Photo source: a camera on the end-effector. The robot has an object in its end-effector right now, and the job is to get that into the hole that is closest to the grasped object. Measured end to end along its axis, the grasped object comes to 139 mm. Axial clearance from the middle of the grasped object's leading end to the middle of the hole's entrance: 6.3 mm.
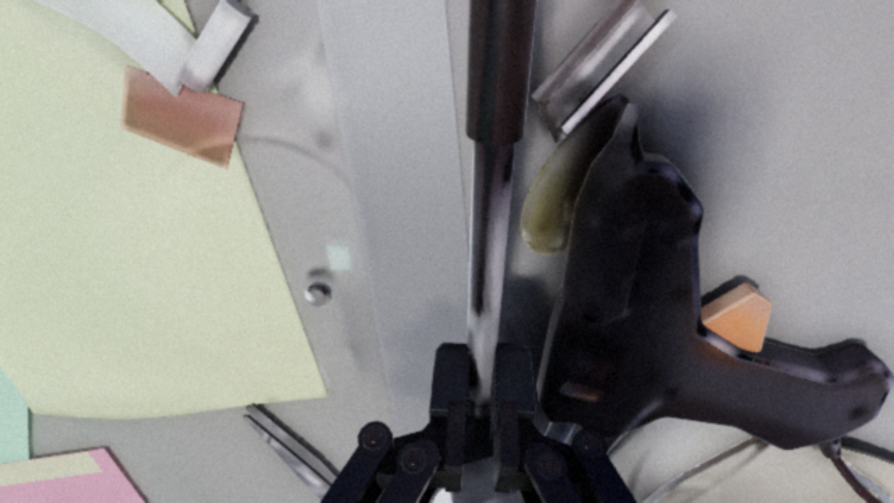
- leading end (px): (478, 409)
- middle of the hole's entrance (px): (482, 429)
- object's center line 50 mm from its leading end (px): (485, 282)
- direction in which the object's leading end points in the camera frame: [0.01, 0.78, 0.63]
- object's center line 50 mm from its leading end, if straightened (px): (481, 304)
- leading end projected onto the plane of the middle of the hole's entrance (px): (477, 419)
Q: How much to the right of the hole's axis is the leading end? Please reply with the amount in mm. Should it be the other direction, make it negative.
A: -1.6
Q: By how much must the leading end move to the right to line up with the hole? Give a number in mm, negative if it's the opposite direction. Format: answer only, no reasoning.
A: 1.6
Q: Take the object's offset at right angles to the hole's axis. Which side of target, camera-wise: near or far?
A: Far.
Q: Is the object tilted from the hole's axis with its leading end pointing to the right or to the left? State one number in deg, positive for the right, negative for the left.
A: -1
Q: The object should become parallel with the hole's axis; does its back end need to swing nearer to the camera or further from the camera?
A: nearer
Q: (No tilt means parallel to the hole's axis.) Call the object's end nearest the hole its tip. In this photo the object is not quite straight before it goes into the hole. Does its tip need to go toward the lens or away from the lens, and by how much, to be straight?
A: Away from the lens, 8°
